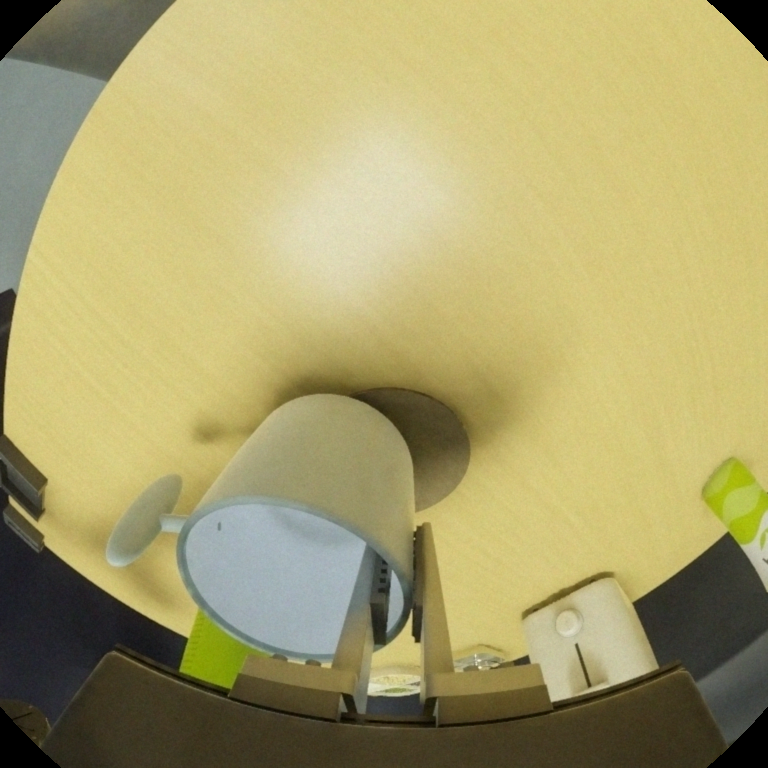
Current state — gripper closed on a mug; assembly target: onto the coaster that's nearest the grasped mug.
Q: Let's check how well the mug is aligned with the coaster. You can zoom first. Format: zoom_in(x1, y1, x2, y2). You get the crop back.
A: zoom_in(70, 298, 540, 768)
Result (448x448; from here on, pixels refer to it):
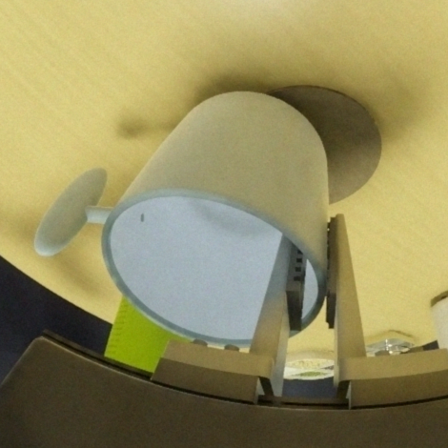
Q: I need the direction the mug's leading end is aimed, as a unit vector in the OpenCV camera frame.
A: [0.01, -0.21, 0.98]
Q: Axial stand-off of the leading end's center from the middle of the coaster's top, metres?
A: 0.0193 m
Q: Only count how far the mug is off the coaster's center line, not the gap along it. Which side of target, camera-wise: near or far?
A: Near.
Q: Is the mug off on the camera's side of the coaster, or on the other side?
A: the camera's side
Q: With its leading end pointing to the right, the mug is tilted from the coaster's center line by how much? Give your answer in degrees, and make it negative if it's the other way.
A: 3
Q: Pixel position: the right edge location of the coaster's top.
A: (380, 161)
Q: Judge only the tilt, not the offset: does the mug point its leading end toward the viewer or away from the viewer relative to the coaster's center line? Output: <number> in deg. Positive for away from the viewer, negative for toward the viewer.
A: 16
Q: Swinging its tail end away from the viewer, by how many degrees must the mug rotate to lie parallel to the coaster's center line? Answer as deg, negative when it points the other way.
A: 16
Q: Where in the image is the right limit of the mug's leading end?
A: (325, 174)
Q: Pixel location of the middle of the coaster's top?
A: (302, 158)
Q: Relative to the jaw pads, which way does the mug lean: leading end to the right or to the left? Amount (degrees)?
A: 3° left
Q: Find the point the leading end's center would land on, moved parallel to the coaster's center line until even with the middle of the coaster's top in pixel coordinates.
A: (251, 146)
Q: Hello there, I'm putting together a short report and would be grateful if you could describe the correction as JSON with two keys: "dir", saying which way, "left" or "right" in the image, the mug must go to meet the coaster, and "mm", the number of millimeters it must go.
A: {"dir": "right", "mm": 32.6}
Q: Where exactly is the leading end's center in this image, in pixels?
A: (247, 167)
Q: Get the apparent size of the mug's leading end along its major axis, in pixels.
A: 155
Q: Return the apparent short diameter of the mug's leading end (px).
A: 135
